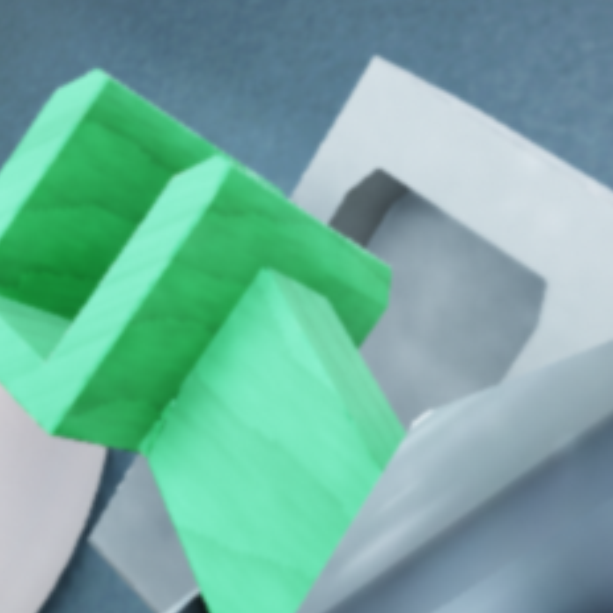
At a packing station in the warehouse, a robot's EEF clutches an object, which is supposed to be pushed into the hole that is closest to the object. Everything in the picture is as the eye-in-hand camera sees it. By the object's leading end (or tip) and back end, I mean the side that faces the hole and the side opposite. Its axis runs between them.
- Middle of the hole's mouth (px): [383, 341]
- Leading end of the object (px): [269, 326]
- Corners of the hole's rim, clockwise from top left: [367, 158], [561, 289], [400, 536], [229, 386]
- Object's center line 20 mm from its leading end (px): [180, 287]
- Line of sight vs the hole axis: 25°
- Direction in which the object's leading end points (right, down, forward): [0.48, 0.31, 0.82]
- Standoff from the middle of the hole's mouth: 4.7 mm
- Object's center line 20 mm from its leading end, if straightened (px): [172, 321]
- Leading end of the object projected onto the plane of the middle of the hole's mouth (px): [289, 327]
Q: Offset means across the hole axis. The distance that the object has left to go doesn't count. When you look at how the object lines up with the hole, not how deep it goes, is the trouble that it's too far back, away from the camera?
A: Yes
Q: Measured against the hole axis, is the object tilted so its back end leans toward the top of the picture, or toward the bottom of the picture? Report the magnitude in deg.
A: 10° up
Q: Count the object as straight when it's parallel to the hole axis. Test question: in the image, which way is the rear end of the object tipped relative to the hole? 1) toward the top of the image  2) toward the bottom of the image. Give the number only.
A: 1
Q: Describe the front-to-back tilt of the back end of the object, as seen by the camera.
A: Leaning toward the camera
